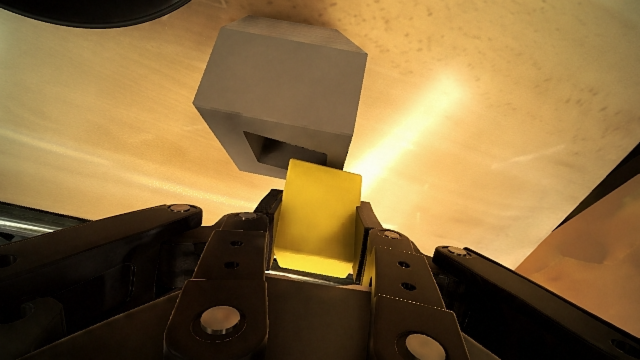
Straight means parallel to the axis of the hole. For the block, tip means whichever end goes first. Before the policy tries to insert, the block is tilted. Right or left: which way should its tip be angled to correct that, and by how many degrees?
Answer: Right, 2.8 degrees

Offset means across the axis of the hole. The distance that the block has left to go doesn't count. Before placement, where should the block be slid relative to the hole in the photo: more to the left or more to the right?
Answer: It should be slid more to the left.

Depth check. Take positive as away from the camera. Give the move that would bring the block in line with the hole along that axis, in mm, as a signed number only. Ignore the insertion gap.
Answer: -9.2

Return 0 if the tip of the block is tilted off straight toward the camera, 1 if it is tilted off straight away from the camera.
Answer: 1

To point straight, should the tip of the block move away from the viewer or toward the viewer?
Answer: toward

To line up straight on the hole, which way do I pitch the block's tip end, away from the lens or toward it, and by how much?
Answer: Toward the lens, 9.8°
